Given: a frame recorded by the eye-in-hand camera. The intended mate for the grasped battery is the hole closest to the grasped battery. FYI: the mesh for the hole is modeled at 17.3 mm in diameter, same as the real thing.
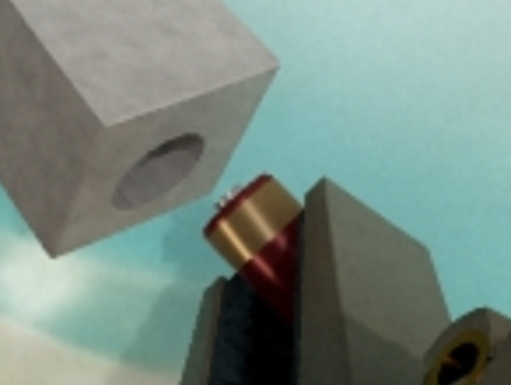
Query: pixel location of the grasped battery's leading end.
[226, 194]

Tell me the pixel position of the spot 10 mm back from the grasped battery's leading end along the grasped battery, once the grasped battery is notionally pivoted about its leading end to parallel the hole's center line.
[269, 243]

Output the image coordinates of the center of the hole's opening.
[159, 172]

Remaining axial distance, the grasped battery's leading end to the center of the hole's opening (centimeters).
1.0 cm

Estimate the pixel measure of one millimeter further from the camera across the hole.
2.5

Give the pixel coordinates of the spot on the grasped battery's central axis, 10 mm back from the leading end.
[273, 242]

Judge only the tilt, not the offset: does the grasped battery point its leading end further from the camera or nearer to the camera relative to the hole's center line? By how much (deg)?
Nearer, 13°

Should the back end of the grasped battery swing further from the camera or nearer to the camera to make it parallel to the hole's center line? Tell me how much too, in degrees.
Nearer, 13°

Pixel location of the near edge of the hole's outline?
[143, 155]

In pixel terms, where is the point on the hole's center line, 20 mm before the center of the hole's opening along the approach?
[240, 269]

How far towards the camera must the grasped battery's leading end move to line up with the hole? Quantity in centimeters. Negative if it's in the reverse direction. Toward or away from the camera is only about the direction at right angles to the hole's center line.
-0.1

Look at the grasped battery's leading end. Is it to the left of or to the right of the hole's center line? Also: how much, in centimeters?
Right, 0.6 cm

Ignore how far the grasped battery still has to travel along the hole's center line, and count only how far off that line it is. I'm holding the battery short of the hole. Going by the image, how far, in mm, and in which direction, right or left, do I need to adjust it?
6 mm, left

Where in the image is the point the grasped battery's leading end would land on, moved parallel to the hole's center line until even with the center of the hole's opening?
[187, 148]

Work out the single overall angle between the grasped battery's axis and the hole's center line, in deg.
13°
